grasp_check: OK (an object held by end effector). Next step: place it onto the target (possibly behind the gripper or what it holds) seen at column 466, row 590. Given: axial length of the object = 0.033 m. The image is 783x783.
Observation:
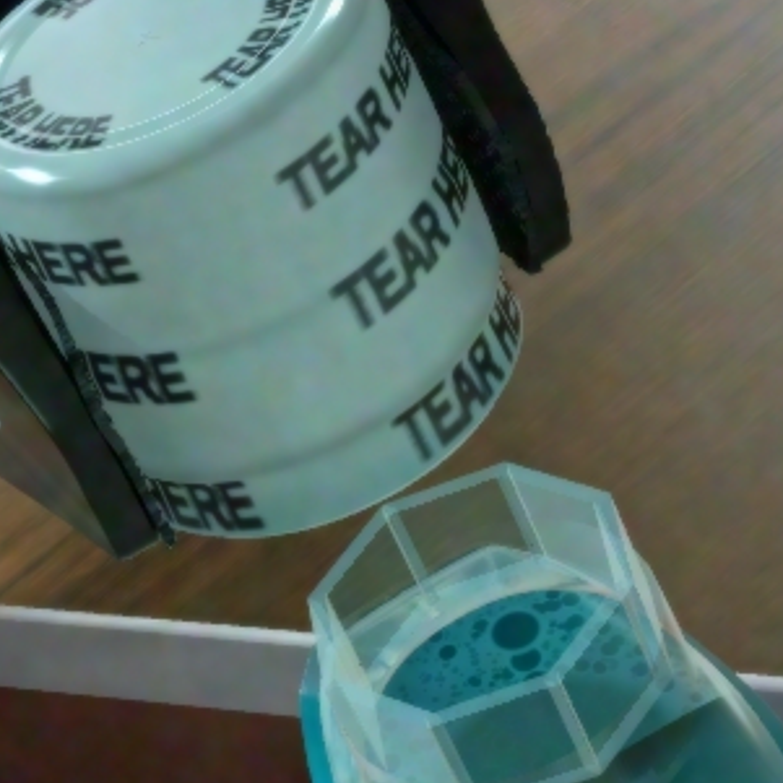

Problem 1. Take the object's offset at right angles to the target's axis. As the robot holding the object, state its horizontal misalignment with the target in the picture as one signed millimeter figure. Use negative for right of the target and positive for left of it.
+3.5 mm

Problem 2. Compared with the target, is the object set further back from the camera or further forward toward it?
Further back

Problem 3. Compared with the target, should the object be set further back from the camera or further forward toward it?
Further forward

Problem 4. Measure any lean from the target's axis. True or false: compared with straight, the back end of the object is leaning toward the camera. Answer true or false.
false

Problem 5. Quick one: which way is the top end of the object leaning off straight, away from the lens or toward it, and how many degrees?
Away from the lens, 6°

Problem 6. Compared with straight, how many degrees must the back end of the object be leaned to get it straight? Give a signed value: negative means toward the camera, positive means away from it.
-6°
